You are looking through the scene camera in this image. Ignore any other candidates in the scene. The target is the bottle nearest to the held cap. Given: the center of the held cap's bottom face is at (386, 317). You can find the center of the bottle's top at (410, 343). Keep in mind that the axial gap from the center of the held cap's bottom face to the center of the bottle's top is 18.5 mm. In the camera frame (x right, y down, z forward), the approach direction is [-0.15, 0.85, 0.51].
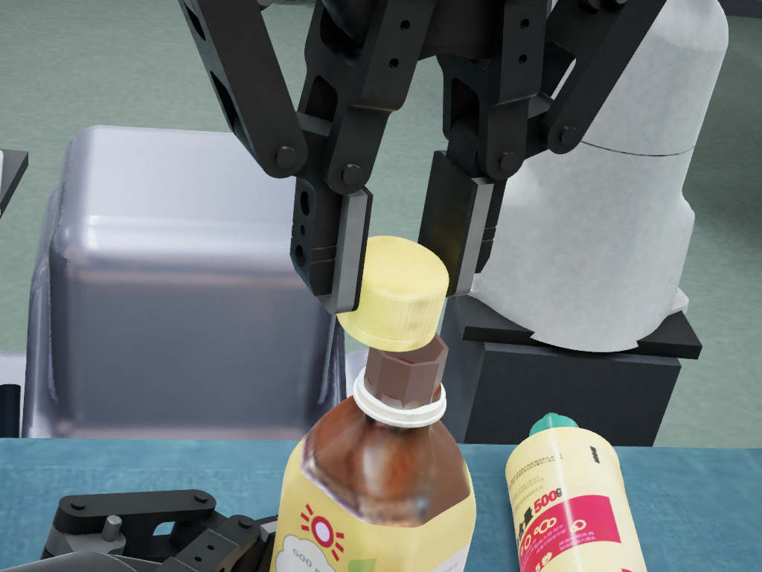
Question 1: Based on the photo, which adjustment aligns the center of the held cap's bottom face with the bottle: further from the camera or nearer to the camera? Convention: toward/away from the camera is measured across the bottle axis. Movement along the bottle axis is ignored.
Further

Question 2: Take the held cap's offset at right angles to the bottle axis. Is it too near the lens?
Yes

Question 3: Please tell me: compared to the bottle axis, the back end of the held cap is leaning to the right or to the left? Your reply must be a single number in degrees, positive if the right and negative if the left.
3

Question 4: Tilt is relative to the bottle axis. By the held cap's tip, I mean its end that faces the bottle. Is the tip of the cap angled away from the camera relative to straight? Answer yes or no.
yes

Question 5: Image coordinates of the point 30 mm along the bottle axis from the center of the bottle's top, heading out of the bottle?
(426, 261)

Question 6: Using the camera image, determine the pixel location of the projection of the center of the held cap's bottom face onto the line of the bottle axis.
(419, 293)

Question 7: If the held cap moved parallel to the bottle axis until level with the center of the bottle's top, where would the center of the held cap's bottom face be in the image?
(377, 369)
